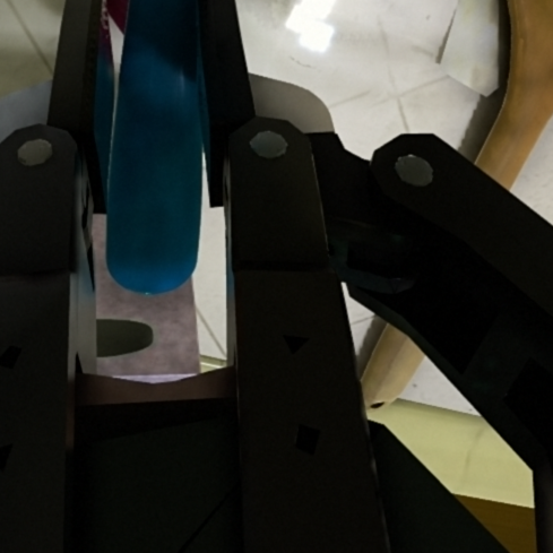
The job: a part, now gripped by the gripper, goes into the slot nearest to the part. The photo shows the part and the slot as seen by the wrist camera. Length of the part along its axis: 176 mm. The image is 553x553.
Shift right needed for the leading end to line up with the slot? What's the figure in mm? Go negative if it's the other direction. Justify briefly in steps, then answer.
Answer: Leading end at (151, 289), slot at (100, 337)
Gap along the axis ≈ 12.7 mm
Pushed straight in, it lands at (149, 323)
Its miss has a component of 48.7 px right
Scale that way ≈ 3.86 px/mm
Offset = 48.7 / 3.86 = 12.6 mm
Final answer: -12.6
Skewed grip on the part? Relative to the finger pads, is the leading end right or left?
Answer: left
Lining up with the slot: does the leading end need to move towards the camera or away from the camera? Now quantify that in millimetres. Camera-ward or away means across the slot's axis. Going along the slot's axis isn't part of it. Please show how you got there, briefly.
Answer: Leading end at (151, 289), slot at (100, 337)
Gap along the axis ≈ 12.7 mm
Pushed straight in, it lands at (149, 323)
Its miss has a component of 13.0 px away from the camera
Scale that way ≈ 3.17 px/mm
Offset = 13.0 / 3.17 = 4.1 mm
Final answer: 4.1 mm towards
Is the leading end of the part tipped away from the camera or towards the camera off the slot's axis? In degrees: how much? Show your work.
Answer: If it were straight, the part would be seen about 43° from end-on
It's seen about 40° from end-on
Its rear end leans 43 - 40 = 3° towards the camera, so its leading end points away from the camera
Final answer: 3° away
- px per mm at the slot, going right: 3.9
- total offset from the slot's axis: 13.3 mm
